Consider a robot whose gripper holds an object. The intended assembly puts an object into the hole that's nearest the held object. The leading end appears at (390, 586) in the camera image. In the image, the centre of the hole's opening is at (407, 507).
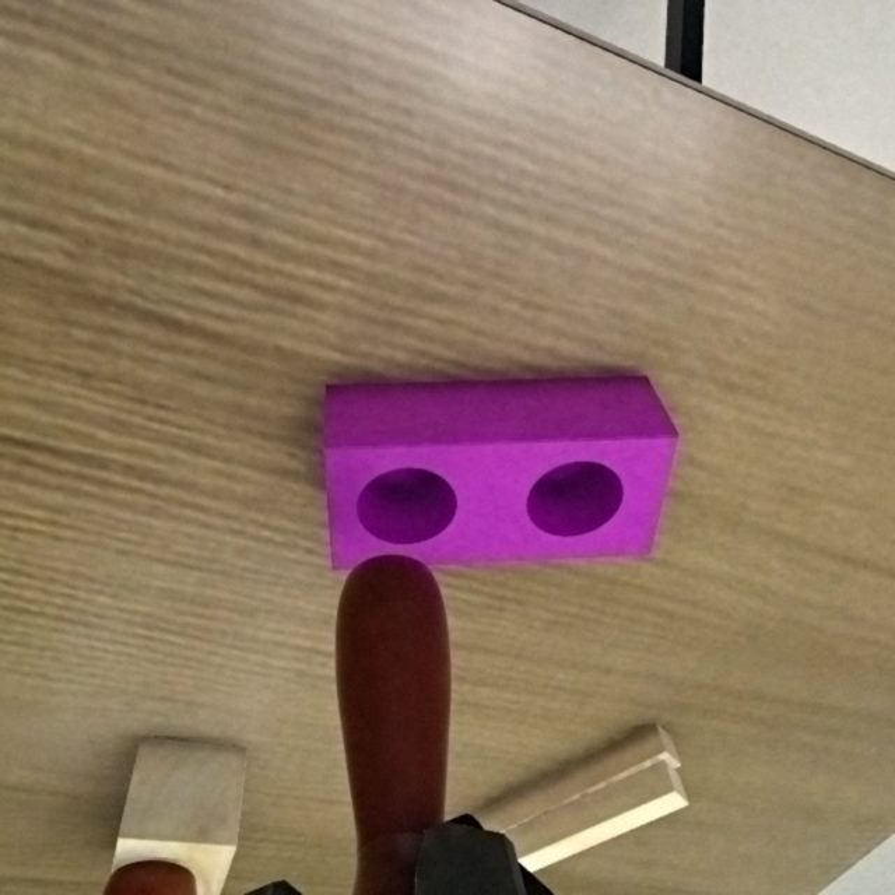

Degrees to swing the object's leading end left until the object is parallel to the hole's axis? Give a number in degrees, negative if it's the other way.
+0.7

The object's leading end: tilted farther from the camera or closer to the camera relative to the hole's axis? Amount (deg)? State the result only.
0.9 degrees farther

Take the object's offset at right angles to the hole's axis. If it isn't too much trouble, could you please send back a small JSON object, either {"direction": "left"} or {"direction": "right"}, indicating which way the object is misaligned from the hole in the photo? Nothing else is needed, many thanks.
{"direction": "left"}

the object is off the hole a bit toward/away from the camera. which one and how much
away, 2.7 mm
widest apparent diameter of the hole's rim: 100 px
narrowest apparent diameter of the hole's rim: 76 px
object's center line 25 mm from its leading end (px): (395, 703)
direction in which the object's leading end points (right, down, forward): [-0.09, -0.58, 0.81]
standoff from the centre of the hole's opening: 17.9 mm
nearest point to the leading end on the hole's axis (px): (413, 573)
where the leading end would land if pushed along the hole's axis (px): (386, 519)
